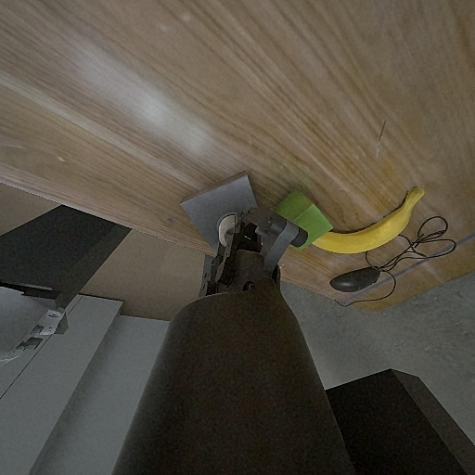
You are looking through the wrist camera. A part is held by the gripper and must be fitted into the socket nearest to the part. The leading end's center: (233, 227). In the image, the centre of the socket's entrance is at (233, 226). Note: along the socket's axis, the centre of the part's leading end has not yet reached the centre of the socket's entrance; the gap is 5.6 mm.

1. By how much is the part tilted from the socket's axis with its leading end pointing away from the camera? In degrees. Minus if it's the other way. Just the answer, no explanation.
5
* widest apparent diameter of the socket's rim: 28 px
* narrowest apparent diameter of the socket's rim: 23 px
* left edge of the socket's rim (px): (219, 228)
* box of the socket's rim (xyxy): [219, 214, 247, 237]
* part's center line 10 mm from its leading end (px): (233, 231)
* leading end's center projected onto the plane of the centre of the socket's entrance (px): (233, 225)
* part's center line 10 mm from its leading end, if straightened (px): (233, 232)
